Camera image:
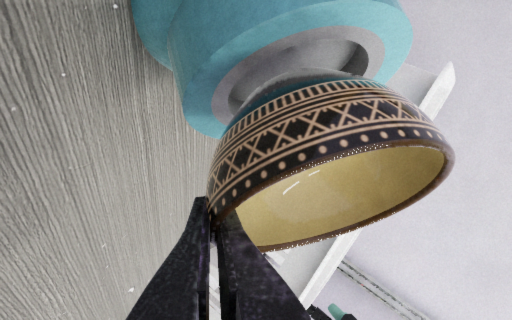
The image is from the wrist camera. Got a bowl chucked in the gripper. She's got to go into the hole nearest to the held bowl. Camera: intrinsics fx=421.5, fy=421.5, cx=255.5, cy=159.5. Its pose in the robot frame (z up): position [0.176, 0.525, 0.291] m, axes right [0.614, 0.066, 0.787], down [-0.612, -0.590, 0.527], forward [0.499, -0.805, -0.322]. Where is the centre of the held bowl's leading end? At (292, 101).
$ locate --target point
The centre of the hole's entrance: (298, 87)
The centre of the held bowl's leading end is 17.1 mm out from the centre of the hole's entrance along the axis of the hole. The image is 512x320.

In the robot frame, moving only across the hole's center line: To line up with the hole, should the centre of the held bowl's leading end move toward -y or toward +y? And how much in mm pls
-y, 16 mm

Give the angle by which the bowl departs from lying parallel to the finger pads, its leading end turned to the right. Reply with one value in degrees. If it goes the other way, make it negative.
-11.1

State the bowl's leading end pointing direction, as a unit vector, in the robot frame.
[0.59, 0.14, -0.80]

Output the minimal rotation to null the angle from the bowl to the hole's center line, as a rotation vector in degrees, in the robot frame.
[4, 2, 4]

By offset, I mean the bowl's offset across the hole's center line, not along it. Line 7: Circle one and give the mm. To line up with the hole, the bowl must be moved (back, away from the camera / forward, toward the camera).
Back, away from the camera, 20 mm

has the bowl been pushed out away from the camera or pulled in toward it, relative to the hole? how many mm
pulled in toward the camera, 20 mm

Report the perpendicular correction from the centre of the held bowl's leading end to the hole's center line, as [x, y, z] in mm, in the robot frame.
[13.0, -16.0, 4.2]

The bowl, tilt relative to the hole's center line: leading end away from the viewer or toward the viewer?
Away

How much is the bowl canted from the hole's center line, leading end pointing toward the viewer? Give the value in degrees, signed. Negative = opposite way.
-5.9
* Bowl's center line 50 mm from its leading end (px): (324, 188)
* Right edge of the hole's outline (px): (368, 59)
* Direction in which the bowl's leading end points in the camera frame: [-0.26, -0.86, 0.44]
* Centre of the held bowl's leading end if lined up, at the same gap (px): (307, 112)
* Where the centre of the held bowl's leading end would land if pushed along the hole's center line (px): (282, 74)
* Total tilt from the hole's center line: 6.0°
